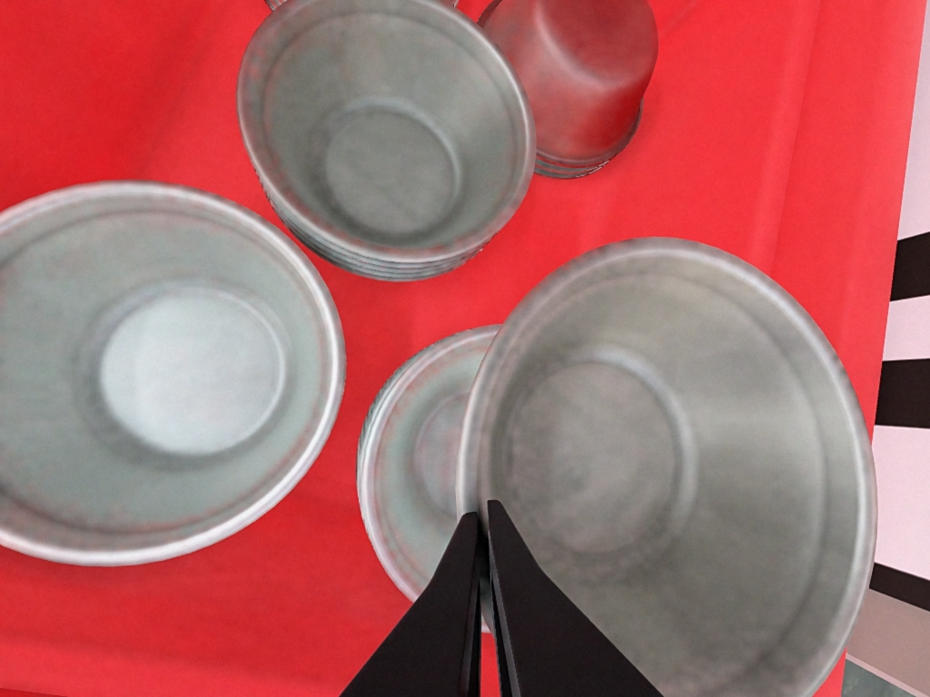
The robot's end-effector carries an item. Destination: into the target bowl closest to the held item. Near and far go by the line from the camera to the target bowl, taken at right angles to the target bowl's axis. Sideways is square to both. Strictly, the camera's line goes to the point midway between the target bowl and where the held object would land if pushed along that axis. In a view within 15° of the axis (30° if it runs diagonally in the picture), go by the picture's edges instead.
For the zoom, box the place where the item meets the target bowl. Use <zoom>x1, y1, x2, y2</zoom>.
<zoom>270, 117, 850, 697</zoom>
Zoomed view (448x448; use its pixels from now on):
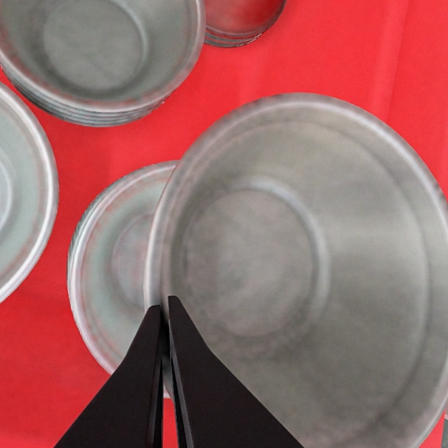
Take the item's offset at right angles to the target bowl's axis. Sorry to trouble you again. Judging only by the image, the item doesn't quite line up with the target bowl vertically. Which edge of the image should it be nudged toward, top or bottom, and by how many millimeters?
Bottom, 19.4 mm
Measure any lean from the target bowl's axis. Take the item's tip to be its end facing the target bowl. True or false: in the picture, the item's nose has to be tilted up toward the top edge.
True
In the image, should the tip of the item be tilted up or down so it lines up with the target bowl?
up
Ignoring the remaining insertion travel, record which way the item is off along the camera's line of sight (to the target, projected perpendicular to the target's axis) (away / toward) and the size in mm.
Away, 14.7 mm
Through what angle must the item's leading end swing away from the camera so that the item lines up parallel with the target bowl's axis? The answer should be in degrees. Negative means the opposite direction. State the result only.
-1.3
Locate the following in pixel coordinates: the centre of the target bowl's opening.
(190, 274)
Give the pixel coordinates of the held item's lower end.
(250, 260)
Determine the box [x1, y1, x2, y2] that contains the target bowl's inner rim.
[82, 168, 282, 387]
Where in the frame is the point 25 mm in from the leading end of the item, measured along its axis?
(280, 266)
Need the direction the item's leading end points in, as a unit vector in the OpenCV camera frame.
[-0.26, 0.14, 0.96]
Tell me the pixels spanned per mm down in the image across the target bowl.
1.6
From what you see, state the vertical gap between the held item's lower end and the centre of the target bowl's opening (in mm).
36.2
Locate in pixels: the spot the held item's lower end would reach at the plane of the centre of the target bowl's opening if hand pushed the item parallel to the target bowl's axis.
(219, 252)
